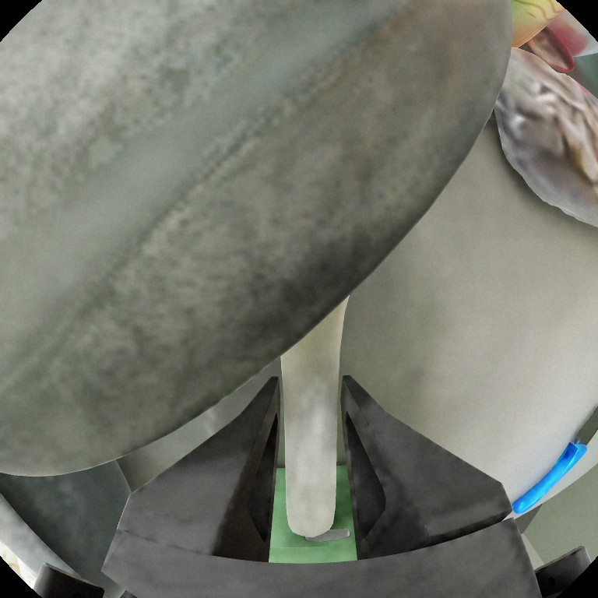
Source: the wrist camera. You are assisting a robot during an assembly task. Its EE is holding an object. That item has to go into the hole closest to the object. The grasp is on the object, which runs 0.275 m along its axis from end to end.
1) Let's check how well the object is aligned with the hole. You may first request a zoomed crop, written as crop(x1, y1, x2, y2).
crop(260, 430, 380, 550)
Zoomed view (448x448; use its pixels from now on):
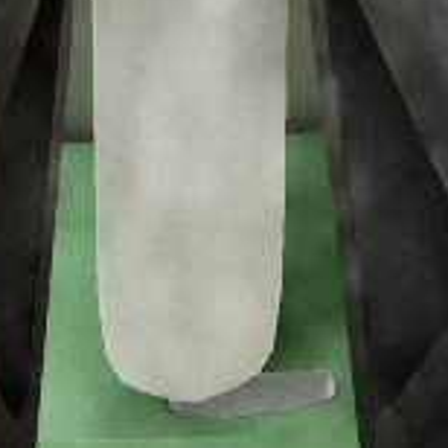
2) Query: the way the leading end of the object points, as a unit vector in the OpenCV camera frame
[0.02, 0.99, 0.15]
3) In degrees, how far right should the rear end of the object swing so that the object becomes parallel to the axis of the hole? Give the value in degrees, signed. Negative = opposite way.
0
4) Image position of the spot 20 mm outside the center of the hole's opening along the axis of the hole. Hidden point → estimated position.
(257, 331)
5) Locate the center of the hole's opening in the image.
(252, 393)
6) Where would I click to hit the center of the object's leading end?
(189, 382)
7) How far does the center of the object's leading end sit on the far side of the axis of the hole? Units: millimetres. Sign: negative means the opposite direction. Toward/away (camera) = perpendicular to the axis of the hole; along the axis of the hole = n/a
+0.1
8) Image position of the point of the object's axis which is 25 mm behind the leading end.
(190, 299)
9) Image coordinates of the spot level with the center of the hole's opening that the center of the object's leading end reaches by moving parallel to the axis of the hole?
(189, 392)
